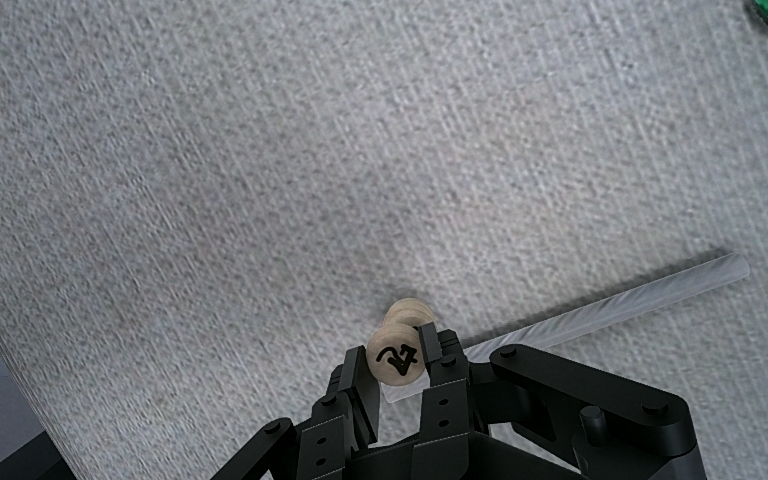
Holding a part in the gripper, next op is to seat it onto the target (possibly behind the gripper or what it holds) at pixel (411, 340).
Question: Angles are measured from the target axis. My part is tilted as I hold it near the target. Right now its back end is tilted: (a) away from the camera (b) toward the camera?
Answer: a

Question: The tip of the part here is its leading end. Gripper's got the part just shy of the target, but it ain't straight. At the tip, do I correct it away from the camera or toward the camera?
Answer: Away

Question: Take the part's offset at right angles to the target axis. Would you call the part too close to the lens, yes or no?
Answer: Yes

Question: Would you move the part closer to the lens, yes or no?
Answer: No

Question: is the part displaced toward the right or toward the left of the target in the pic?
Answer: toward the left
